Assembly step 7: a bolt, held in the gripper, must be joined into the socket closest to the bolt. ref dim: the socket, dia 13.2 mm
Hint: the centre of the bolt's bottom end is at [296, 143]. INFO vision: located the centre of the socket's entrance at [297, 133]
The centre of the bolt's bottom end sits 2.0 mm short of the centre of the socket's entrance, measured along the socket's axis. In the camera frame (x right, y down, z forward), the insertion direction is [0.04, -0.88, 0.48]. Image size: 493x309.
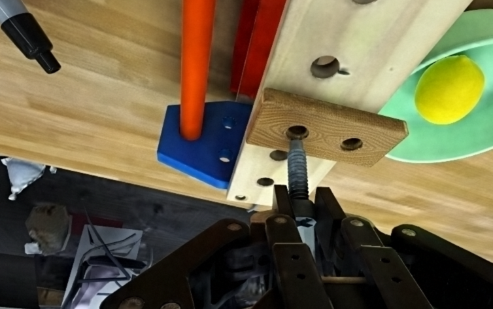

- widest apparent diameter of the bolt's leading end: 14 px
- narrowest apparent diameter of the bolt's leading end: 8 px
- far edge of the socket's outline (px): [297, 140]
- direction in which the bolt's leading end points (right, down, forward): [0.02, -0.88, 0.48]
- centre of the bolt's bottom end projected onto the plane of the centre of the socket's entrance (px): [295, 140]
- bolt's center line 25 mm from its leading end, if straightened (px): [297, 178]

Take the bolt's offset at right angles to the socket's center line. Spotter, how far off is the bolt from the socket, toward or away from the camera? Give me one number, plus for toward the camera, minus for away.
-7 mm

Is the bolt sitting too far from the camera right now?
Yes

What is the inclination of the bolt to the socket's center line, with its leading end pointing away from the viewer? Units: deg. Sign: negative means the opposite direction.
0
